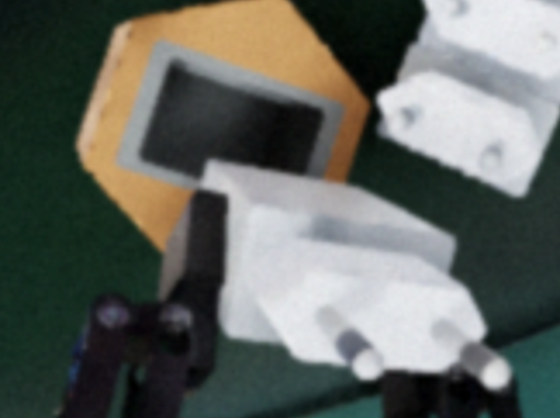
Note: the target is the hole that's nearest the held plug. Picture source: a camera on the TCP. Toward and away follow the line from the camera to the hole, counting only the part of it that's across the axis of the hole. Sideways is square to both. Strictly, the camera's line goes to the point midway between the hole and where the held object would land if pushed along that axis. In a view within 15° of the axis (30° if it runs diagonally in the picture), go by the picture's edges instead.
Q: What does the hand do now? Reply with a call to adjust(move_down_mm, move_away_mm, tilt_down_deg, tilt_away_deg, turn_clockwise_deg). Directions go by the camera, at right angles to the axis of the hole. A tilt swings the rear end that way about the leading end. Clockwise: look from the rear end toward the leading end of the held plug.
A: adjust(-12.9, -17.0, -3, 2, 7)
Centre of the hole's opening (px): x=234, y=134
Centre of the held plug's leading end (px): x=276, y=222
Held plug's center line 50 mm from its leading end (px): x=348, y=290
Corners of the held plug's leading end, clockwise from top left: x=207, y=157, x=363, y=187, x=340, y=281, x=185, y=257
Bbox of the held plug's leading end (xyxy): [185, 157, 363, 281]
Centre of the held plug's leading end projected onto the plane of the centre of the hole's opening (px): x=270, y=218
